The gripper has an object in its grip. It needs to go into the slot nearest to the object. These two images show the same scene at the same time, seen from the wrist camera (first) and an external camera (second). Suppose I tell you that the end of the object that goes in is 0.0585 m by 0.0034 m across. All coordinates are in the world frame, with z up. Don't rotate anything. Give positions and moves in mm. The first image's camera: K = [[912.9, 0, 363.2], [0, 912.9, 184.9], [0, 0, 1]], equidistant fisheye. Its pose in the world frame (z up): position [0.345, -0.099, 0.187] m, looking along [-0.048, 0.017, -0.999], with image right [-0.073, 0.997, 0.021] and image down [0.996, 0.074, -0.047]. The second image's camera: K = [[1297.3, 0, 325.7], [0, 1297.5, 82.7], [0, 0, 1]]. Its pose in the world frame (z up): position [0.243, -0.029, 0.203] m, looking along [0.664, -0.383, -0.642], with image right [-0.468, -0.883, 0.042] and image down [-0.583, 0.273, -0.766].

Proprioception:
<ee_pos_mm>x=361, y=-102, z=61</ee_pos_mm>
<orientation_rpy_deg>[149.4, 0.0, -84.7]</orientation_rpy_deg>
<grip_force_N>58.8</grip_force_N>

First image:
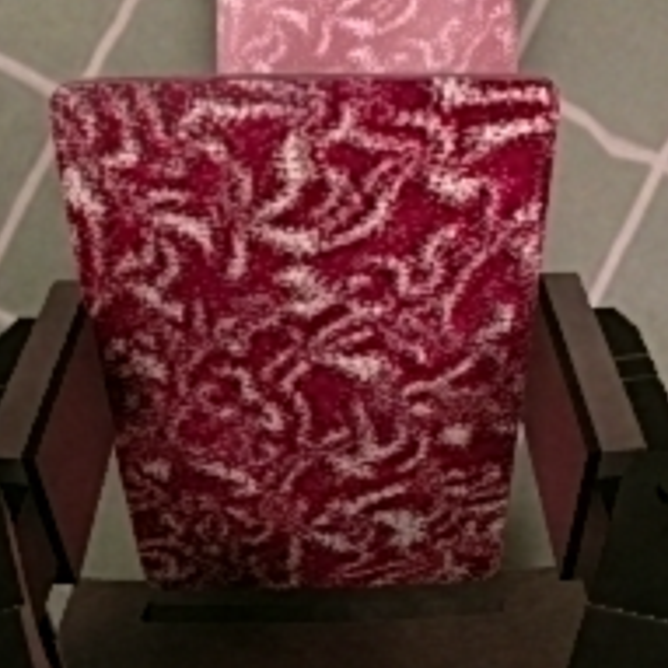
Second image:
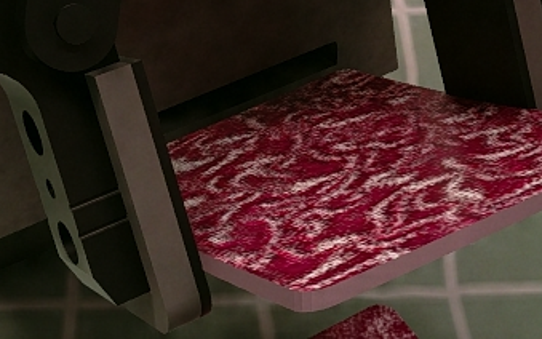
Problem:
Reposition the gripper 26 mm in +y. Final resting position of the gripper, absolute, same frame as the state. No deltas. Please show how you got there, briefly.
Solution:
Now at x=361, y=-102, z=61
Move by x=0, y=26, z=0
x: 361 + 0 = 361
y: -102 + 26 = -76
z: 61 + 0 = 61
So: x=361, y=-76, z=61
